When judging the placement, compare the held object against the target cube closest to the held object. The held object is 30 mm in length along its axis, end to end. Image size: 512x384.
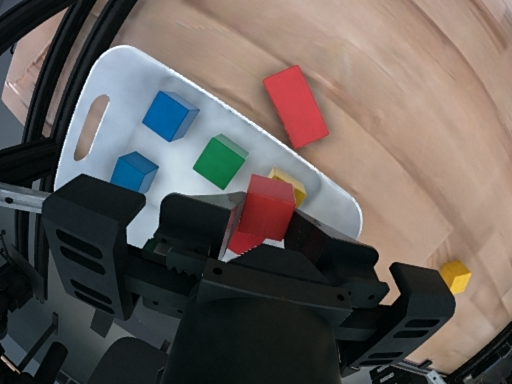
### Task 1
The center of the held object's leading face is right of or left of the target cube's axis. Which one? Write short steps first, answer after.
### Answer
Leading end at [266, 196], target cube at [280, 201]
Gap along the axis ≈ 9.0 mm
Pushed straight on, it lands at [267, 192]
Its miss has a component of 13.0 px left
Scale that way ≈ 1.31 px/mm
Offset = 13.0 / 1.31 = 9.9 mm
=> left
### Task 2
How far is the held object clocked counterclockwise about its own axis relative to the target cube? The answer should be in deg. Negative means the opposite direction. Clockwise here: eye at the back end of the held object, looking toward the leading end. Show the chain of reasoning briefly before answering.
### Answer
Across its leading end, its midline runs from [246, 191] to [286, 201]
Matched to the target cube, that would run from [248, 186] to [284, 206]
So it's rolled about 16° counterclockwise
=> +16
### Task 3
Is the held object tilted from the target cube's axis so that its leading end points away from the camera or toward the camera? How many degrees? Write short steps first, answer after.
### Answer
If it were straight, the held object would be seen about 20° from end-on
It's seen about 27° from end-on
Its back end leans 27 - 20 = 7° away from the camera, so its leading end points toward the camera
=> 7° toward
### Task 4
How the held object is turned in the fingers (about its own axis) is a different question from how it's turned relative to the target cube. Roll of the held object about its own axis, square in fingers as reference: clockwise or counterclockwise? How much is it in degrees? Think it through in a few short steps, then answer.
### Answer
Across its leading end, its midline runs from [246, 191] to [286, 201]
Square in the fingers, that would run from [246, 190] to [286, 202]
So it's rolled about 2° counterclockwise
=> 2° counterclockwise
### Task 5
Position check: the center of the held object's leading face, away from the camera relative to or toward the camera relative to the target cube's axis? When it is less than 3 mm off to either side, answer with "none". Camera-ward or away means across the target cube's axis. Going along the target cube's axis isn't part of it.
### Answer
toward
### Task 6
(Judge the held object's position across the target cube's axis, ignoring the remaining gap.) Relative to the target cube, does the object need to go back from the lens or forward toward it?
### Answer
Back from the lens, 6.7 mm.
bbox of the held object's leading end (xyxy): [242, 172, 293, 218]
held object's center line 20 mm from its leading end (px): [266, 210]
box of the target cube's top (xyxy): [253, 174, 307, 225]
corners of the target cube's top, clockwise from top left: [274, 174], [307, 195], [285, 225], [253, 206]
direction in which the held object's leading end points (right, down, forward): [0.06, -0.44, 0.90]
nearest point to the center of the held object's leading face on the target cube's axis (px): [280, 205]
